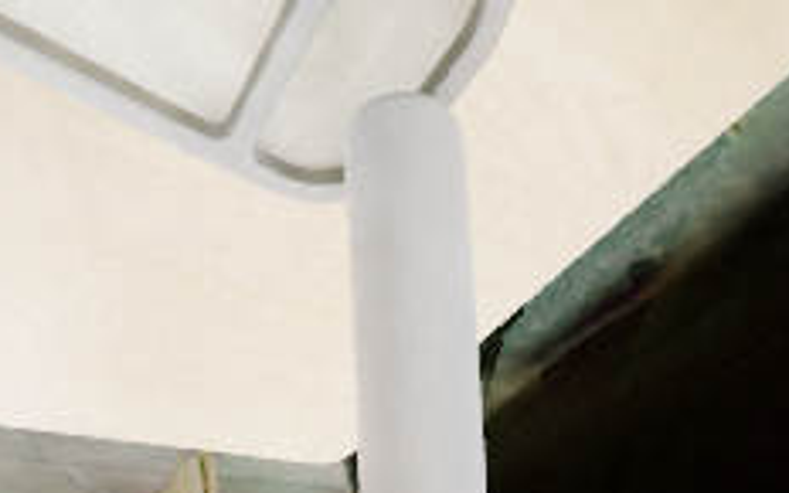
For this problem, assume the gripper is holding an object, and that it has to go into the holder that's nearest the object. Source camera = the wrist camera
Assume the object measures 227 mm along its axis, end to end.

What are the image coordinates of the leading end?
(404, 137)

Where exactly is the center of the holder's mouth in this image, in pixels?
(374, 71)

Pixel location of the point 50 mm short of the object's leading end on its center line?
(416, 372)

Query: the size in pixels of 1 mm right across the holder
4.6

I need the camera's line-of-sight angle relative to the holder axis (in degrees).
36°

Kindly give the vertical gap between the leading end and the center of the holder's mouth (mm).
21 mm

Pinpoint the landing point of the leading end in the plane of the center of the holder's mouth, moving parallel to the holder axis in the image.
(385, 66)

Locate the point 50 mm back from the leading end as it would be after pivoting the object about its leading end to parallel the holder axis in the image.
(459, 342)

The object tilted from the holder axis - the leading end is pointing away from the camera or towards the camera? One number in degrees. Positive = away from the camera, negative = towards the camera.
-9

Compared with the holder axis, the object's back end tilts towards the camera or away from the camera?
away
